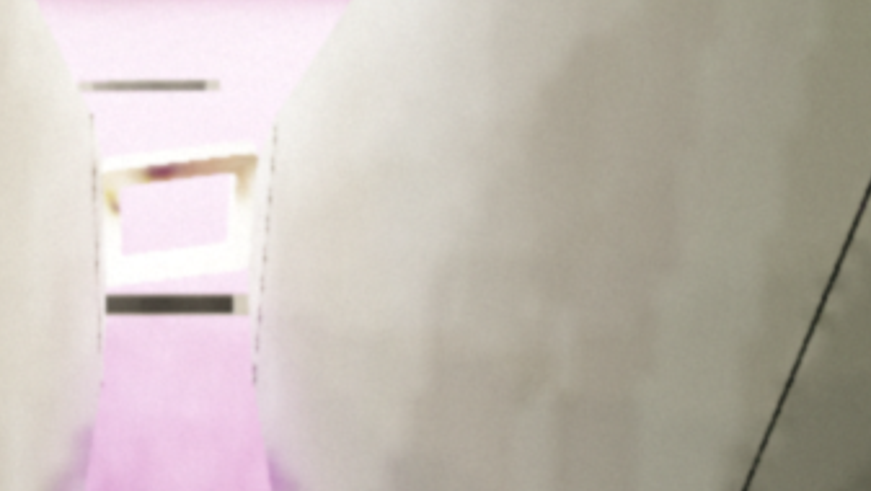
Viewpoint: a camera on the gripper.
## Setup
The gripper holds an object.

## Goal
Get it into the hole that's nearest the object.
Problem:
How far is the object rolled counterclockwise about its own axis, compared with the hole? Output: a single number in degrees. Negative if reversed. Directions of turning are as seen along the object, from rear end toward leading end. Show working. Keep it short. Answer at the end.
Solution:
Across its leading end, its midline runs from (98, 281) to (249, 261)
Matched to the hole, that would run from (97, 271) to (251, 271)
So it's rolled about 11° counterclockwise
So: 11
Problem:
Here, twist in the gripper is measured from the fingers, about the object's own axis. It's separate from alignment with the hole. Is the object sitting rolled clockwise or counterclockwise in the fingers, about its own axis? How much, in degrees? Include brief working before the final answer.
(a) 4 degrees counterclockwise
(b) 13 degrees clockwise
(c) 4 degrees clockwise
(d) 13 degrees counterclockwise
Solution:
Across its leading end, its midline runs from (98, 281) to (249, 261)
Square in the fingers, that would run from (97, 269) to (252, 273)
So it's rolled about 13° counterclockwise
So: d
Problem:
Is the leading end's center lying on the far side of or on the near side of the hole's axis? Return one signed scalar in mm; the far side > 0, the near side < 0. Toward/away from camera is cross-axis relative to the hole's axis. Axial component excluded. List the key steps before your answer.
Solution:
Leading end at (174, 271), hole at (155, 304)
Gap along the axis ≈ 7.5 mm
Pushed straight in, it lands at (173, 339)
Its miss has a component of 34.6 px to the near side
Scale that way ≈ 6.23 px/mm
Offset = 34.6 / 6.23 = 5.6 mm
So: -5.6
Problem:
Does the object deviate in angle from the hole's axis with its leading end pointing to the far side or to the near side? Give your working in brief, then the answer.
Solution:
Leading end at (174, 271)
10 mm back along its center line: (177, 186)
If it were straight, that would be at (176, 172)
The difference has a component of 11.8 px to the near side
At about 5.77 px/mm, that's 11.8 / 5.77 = 2.0 mm
Its rear end leans asin(2.0 / 10) = 12° that way, so its leading end points to the far side
So: far side
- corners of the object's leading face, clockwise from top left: (97, 274), (247, 255), (251, 267), (100, 287)
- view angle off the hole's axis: 55 degrees
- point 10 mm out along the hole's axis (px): (156, 214)
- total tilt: 12 degrees
